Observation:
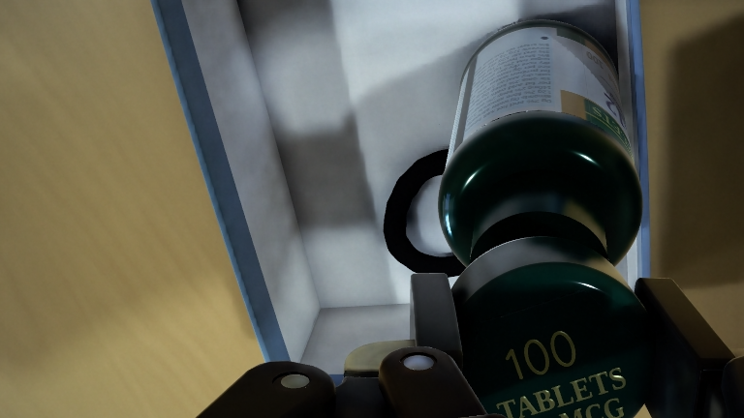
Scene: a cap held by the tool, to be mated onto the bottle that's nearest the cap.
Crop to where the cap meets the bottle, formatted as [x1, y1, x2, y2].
[380, 78, 720, 418]
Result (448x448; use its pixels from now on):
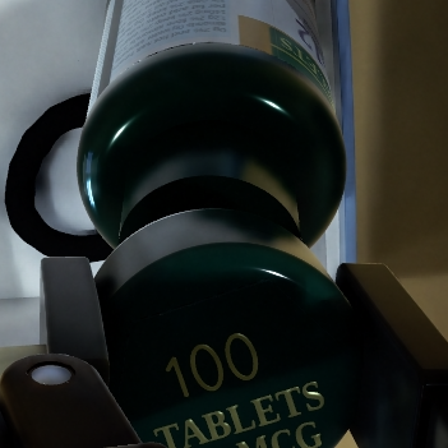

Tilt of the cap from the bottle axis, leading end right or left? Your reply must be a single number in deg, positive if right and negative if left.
-8.4

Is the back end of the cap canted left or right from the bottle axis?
right
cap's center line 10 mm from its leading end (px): (217, 355)
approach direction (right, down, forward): [0.17, -0.51, 0.84]
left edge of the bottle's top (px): (116, 251)

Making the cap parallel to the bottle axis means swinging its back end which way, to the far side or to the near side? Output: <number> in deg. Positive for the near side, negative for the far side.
-13.5
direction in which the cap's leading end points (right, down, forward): [0.04, -0.29, 0.96]
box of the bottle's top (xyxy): [117, 175, 303, 324]
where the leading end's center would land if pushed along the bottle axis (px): (207, 253)
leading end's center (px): (207, 326)
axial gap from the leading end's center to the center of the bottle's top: 20.0 mm
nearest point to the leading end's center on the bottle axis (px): (208, 326)
